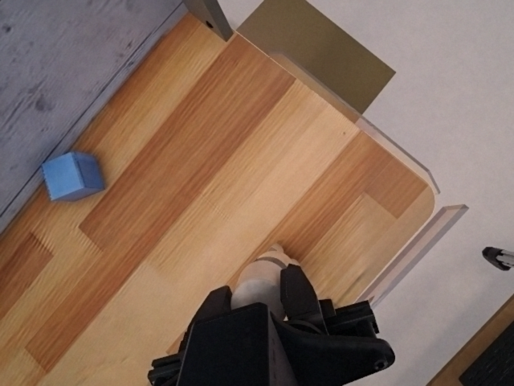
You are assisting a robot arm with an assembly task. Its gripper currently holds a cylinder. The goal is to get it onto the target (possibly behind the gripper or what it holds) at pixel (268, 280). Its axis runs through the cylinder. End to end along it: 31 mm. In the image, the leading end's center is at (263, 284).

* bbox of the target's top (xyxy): [244, 256, 292, 305]
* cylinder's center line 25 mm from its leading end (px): (259, 301)
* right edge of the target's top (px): (292, 281)
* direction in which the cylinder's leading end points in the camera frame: [0.09, -0.12, 0.99]
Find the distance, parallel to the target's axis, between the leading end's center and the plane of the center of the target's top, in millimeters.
Can't tell exactly from nearly end-on: roughly 0 to 12 mm. A side view would settle it.
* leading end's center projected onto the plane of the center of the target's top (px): (265, 282)
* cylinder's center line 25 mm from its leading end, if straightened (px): (256, 293)
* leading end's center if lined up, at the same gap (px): (266, 282)
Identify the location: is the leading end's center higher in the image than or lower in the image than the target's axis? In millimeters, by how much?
lower, 1 mm
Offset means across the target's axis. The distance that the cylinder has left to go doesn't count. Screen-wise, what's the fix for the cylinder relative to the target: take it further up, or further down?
Take it further up on the screen.
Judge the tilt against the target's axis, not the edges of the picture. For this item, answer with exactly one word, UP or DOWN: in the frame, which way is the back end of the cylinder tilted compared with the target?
DOWN
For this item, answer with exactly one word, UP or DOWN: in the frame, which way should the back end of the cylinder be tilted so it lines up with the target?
UP
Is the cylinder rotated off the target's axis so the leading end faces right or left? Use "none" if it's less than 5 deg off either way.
none
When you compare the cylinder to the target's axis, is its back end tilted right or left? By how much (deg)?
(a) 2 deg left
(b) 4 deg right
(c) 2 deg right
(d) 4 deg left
b
